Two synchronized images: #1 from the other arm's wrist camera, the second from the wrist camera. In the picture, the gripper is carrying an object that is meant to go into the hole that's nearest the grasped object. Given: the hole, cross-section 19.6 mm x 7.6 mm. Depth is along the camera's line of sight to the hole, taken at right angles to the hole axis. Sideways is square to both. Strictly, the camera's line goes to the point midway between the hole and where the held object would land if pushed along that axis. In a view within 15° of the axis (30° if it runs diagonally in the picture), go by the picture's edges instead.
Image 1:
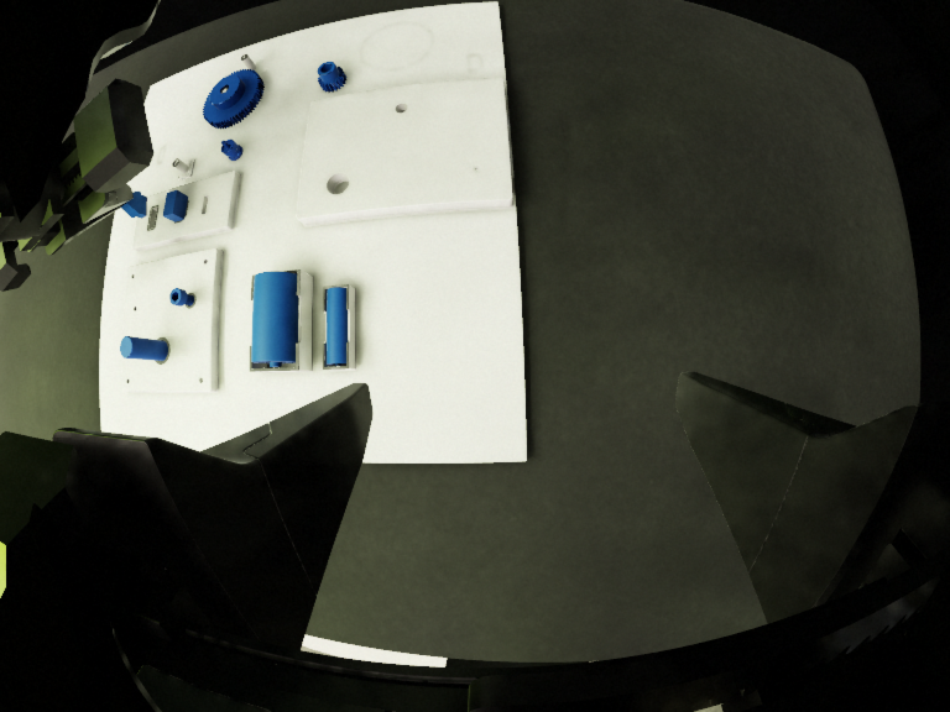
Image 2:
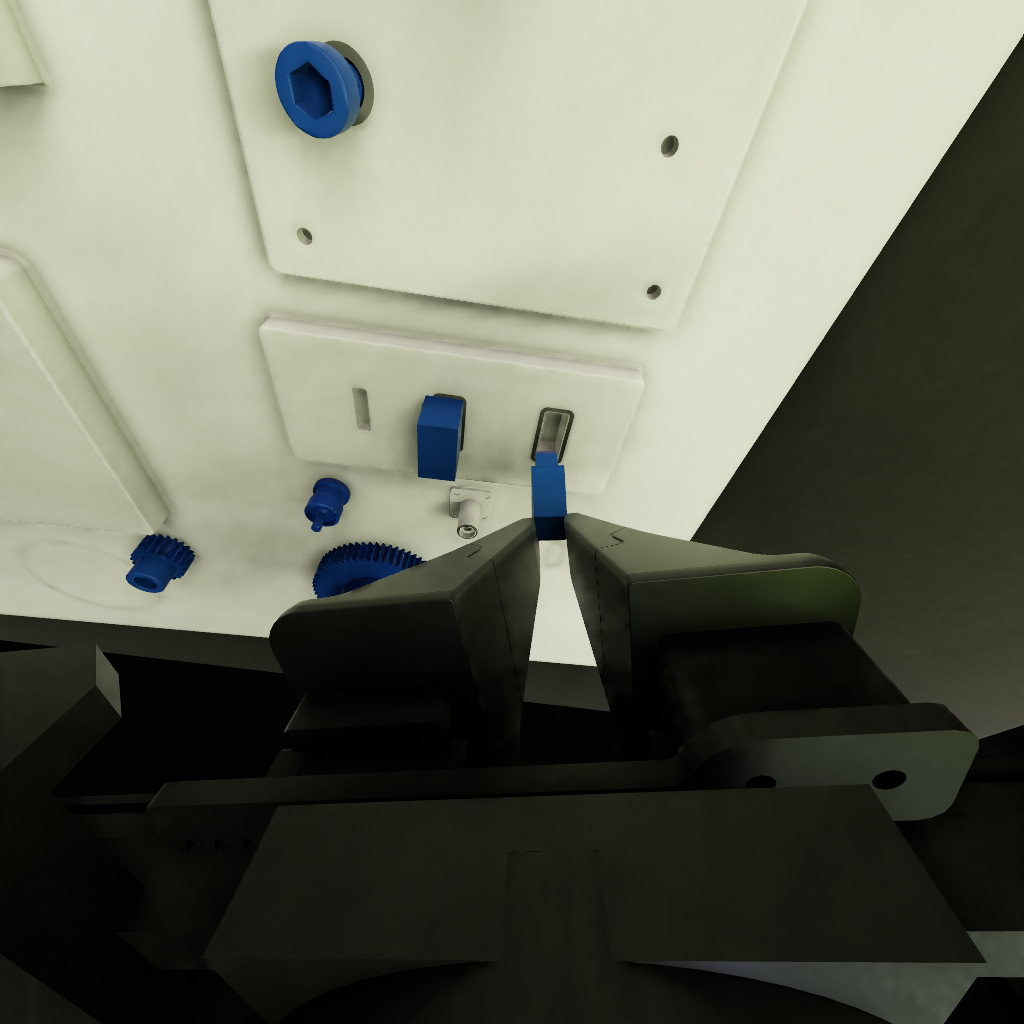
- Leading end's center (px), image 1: [144, 207]
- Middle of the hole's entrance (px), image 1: [152, 217]
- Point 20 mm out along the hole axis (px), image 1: [138, 210]
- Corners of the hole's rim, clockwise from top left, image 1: [151, 208], [157, 206], [153, 227], [148, 229]
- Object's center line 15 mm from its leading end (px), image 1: [132, 203]
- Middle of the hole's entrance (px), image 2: [551, 437]
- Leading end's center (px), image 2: [545, 474]
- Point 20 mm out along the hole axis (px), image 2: [553, 476]
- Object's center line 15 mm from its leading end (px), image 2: [548, 504]
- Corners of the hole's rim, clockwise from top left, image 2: [546, 412], [568, 415], [556, 460], [535, 458]
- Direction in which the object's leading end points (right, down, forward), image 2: [0.00, -0.67, 0.74]
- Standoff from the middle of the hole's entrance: 14 mm
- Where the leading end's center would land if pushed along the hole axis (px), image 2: [544, 447]
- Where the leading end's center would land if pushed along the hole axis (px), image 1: [154, 212]

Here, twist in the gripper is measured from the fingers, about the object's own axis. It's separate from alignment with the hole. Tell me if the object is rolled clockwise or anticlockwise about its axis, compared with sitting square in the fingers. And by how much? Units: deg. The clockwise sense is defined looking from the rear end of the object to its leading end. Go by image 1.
7.2 deg clockwise

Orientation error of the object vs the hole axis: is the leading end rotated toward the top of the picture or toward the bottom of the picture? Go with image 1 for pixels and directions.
Up

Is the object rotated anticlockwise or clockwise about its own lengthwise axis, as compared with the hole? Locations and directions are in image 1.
Anticlockwise

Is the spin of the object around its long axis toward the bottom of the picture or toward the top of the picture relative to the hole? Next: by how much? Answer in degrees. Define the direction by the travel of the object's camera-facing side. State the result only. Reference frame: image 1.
9.9 deg up

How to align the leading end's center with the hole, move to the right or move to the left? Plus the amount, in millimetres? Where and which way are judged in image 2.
3 mm right

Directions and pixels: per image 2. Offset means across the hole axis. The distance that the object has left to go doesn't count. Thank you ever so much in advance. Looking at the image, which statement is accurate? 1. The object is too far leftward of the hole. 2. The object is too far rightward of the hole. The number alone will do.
1
